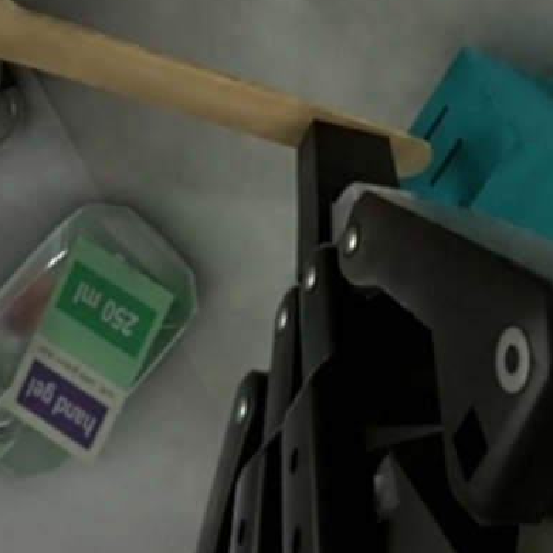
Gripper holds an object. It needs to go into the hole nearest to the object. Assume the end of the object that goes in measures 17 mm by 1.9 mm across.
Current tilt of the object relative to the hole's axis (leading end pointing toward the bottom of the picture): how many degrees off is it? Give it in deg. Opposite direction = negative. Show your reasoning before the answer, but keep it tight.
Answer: Leading end at (426, 165)
50 mm back along its center line: (266, 115)
If it were straight, that would be at (264, 117)
The difference has a component of 2.2 px toward the top of the picture
At about 4.26 px/mm, that's 2.2 / 4.26 = 0.5 mm
Its back end leans asin(0.5 / 50) = 1° that way, so its leading end points toward the bottom of the picture
Answer: +1
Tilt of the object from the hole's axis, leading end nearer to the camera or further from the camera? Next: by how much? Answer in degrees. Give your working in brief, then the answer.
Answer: Leading end at (426, 165)
50 mm back along its center line: (266, 115)
If it were straight, that would be at (264, 117)
The difference has a component of 1.3 px nearer to the camera
At about 1.06 px/mm, that's 1.3 / 1.06 = 1.2 mm
Its back end leans asin(1.2 / 50) = 1° that way, so its leading end points further from the camera
Answer: Further, 1 deg
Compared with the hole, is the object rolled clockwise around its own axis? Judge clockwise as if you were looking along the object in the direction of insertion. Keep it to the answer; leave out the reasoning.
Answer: Yes
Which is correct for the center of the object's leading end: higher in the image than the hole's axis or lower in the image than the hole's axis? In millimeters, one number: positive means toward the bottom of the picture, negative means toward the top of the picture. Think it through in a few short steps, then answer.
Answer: Leading end at (426, 165), hole at (445, 162)
Gap along the axis ≈ 6.0 mm
Pushed straight in, it lands at (443, 170)
Its miss has a component of 7.6 px toward the bottom of the picture
Scale that way ≈ 3.62 px/mm
Offset = 7.6 / 3.62 = 2.1 mm
Answer: +2.1
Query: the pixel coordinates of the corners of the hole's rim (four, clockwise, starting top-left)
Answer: (460, 136), (462, 142), (431, 189), (429, 182)
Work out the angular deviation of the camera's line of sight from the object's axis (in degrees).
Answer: 58 deg
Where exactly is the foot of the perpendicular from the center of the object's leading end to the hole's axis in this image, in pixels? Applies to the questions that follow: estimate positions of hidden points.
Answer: (429, 157)
